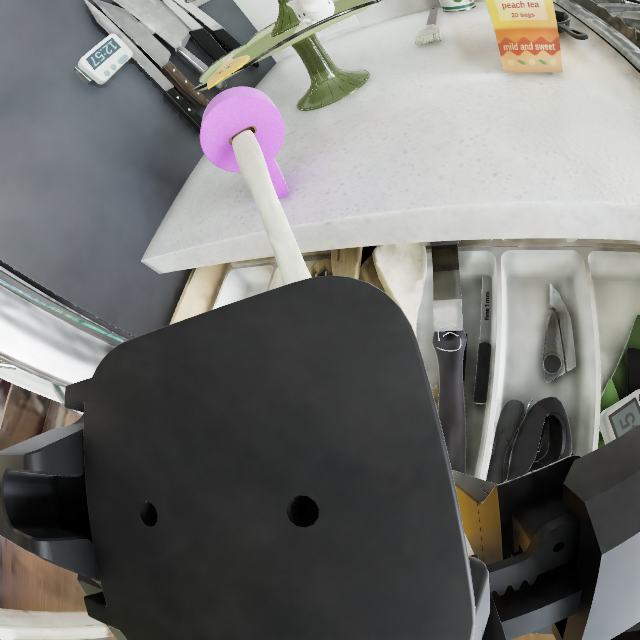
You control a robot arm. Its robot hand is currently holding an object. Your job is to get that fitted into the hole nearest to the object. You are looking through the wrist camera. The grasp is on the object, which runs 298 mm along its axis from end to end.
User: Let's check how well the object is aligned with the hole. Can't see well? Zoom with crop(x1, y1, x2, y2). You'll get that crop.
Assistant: crop(170, 90, 270, 190)
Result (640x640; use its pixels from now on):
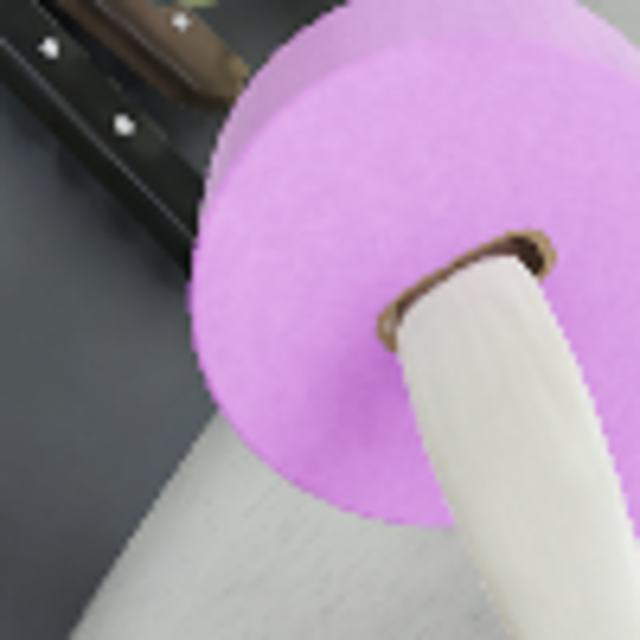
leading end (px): (456, 287)
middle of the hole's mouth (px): (465, 292)
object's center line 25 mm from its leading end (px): (495, 394)
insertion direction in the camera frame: [-0.26, -0.78, 0.58]
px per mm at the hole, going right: 7.6
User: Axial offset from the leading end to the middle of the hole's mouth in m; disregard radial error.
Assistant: Hard to tell at this size: about 0.000 to 0.025 m. A closer look would settle it.
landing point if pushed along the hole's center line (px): (450, 252)
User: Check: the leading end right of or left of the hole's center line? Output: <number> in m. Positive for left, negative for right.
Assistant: +0.001
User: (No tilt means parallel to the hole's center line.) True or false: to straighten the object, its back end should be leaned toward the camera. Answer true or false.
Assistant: true
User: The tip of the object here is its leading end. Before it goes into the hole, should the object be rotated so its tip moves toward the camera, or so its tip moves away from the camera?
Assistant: It should be rotated so its tip moves away from the camera.
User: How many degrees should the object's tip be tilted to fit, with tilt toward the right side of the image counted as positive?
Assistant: 5°
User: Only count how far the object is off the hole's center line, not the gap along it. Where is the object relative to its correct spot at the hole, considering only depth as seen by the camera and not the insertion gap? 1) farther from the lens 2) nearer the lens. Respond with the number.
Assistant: 2
